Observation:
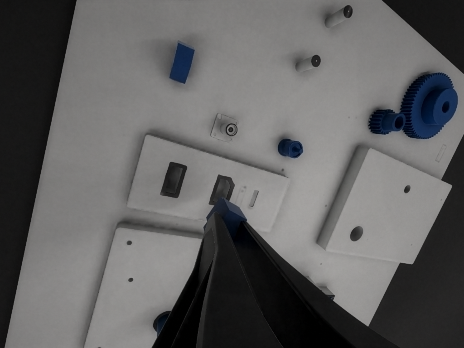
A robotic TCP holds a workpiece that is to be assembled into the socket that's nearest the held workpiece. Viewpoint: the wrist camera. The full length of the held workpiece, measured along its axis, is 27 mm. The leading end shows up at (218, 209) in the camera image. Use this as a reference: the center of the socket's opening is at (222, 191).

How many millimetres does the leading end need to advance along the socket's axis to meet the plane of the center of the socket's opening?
23 mm

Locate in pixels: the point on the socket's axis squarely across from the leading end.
(232, 203)

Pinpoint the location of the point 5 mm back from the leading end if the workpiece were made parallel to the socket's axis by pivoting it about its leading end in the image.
(220, 212)

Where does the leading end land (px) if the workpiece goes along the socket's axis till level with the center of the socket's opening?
(210, 197)

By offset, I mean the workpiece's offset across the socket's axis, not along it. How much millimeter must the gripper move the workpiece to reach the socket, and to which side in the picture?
10 mm to the right

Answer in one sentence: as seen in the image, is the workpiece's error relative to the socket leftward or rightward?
Its error is leftward.

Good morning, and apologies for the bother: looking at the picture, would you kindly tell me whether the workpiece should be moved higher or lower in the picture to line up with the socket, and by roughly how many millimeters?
Higher, by 3 mm

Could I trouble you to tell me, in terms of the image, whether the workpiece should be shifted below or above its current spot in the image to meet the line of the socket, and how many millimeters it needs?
Above, 3 mm
